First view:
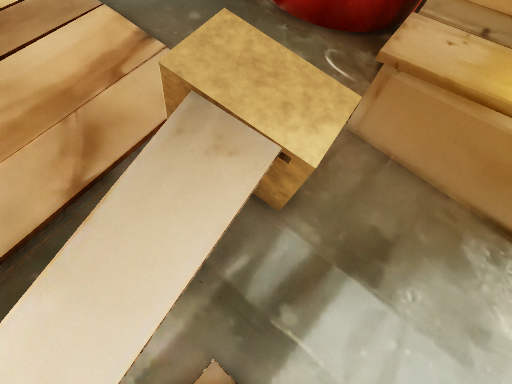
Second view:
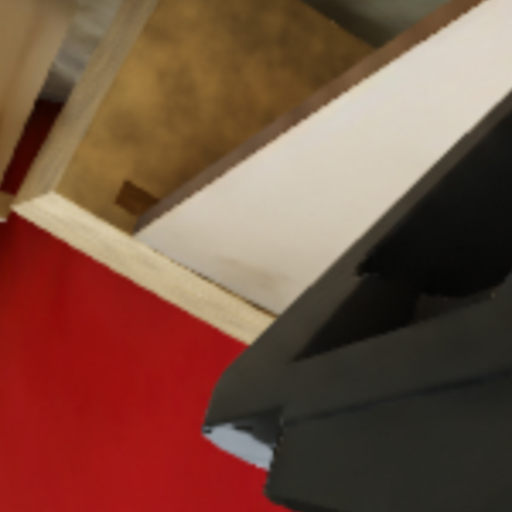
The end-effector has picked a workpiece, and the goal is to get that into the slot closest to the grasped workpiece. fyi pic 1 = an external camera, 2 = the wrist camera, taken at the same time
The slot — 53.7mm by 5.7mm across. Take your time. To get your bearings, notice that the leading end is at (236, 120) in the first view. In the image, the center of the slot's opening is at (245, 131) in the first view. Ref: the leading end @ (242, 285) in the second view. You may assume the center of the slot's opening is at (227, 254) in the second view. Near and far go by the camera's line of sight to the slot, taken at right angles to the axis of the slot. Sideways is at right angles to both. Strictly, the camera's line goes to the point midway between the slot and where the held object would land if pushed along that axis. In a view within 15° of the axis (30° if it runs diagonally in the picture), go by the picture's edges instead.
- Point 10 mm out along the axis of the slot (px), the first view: (234, 144)
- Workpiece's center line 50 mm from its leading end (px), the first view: (174, 203)
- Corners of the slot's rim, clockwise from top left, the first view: (202, 97), (291, 158), (288, 163), (202, 105)
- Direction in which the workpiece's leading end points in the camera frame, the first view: [0.54, -0.80, 0.25]
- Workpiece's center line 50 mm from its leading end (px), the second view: (340, 234)
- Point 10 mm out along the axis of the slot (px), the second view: (242, 253)
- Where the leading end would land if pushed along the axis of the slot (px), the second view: (241, 285)
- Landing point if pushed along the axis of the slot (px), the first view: (237, 119)
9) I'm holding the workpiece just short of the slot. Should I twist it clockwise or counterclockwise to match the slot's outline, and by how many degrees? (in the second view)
Clockwise, 2 degrees.
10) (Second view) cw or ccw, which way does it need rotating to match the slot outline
cw
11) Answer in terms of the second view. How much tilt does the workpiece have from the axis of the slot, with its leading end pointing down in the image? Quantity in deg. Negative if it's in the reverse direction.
+10
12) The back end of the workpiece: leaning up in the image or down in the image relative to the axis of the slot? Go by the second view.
Up
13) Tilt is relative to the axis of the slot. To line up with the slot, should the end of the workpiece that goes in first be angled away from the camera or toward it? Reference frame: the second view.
away
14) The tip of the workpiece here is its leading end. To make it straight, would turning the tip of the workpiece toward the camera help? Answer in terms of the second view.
No
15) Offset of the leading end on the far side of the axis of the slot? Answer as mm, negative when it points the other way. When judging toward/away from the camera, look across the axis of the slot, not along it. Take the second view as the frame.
+2.6
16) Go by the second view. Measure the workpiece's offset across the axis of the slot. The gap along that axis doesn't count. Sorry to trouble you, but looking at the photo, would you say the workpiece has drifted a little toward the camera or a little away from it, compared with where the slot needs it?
away
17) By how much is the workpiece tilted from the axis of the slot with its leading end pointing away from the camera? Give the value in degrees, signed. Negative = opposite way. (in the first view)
-9
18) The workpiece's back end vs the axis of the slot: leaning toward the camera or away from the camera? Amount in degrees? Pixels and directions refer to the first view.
Away, 9°
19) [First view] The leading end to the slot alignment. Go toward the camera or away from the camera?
Away
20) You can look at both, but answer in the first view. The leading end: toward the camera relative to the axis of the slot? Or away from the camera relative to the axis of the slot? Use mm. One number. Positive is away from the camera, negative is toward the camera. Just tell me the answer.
-2.5
